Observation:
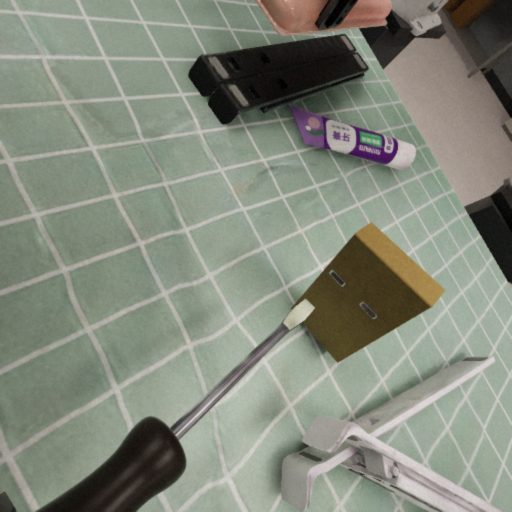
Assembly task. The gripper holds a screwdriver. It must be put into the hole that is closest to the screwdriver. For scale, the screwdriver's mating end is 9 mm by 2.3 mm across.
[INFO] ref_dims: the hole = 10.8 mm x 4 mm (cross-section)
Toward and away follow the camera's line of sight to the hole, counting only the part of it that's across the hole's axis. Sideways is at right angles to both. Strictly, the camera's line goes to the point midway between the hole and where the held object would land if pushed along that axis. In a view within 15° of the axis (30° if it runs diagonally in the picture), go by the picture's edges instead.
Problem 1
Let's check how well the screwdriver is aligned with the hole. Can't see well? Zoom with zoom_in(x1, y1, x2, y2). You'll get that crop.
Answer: zoom_in(260, 240, 370, 350)
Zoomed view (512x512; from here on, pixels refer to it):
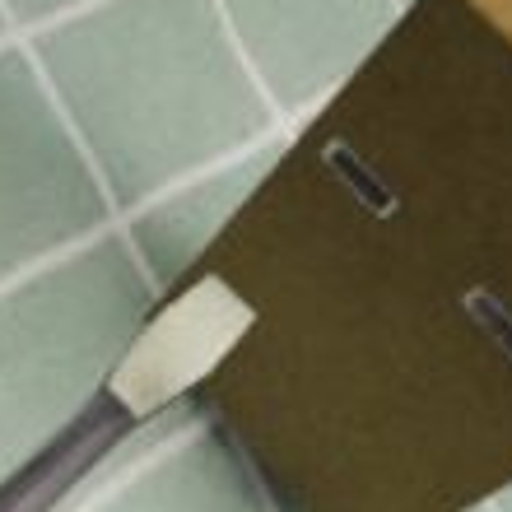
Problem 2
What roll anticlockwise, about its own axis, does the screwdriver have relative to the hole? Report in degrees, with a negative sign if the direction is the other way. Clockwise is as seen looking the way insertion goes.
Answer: 2
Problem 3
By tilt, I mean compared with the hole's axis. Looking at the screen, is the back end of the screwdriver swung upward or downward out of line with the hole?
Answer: downward
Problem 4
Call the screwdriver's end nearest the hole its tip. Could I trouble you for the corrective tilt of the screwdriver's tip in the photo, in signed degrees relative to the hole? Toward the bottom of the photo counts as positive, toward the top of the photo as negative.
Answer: +4°
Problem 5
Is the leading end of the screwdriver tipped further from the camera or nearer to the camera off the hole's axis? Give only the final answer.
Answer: further
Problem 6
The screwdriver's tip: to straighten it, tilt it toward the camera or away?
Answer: Toward, by 6°.
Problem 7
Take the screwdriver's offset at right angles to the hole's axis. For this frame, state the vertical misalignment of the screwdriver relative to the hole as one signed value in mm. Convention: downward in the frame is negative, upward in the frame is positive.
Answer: -1.8 mm
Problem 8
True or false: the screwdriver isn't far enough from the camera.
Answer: True
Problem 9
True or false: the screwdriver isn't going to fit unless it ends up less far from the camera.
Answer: False
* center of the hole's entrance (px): (359, 178)
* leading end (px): (232, 295)
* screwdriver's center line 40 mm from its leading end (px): (40, 481)
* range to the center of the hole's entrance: 20.8 cm
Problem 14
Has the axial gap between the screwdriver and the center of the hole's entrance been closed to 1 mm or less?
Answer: no
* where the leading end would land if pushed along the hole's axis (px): (380, 178)
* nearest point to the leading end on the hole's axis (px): (212, 294)
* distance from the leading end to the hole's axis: 3.6 mm
